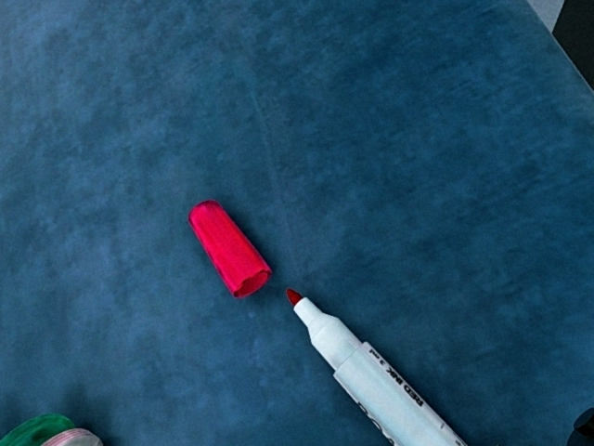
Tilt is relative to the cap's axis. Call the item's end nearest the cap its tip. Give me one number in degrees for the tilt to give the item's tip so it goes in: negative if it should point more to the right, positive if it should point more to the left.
-6°
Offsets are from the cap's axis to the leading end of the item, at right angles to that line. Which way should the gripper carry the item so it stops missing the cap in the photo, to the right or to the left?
It should carry it to the left.
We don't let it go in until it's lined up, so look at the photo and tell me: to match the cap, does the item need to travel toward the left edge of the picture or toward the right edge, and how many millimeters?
Toward the left edge, 8.9 mm
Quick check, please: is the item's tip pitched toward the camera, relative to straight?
No
